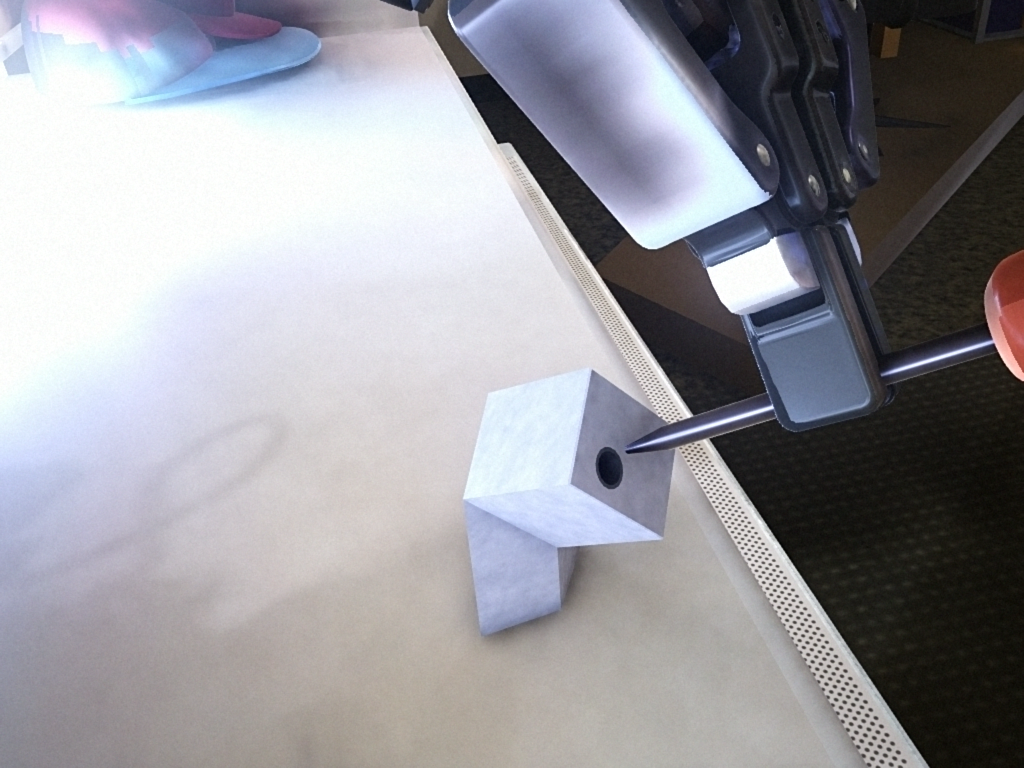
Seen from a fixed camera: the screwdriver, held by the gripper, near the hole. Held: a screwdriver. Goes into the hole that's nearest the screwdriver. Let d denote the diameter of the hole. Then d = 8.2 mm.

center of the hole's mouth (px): (609, 468)
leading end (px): (627, 450)
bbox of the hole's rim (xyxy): [598, 451, 620, 485]
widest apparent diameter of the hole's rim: 34 px
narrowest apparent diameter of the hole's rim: 21 px
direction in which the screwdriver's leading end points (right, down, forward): [-0.69, 0.29, 0.66]
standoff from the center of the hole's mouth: 1.4 mm
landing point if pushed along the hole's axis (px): (622, 450)
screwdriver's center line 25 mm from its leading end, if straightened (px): (714, 435)

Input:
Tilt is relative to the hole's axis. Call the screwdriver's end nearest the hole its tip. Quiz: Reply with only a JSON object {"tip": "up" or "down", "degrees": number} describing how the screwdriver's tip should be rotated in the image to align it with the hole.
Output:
{"tip": "up", "degrees": 6}

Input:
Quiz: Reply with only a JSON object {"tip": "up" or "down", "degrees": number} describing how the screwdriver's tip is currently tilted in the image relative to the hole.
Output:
{"tip": "down", "degrees": 6}

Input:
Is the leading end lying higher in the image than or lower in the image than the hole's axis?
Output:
higher

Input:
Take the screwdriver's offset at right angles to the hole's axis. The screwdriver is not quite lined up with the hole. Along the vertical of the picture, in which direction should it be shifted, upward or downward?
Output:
Downward

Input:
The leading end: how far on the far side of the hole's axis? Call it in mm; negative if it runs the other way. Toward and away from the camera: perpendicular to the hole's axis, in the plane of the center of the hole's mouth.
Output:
6.2

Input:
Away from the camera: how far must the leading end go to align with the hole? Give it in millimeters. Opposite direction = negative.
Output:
-6.2

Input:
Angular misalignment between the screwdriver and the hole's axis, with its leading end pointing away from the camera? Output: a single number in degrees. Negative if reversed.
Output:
-1

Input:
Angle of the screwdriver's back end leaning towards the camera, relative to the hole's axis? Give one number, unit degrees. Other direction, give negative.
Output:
-1
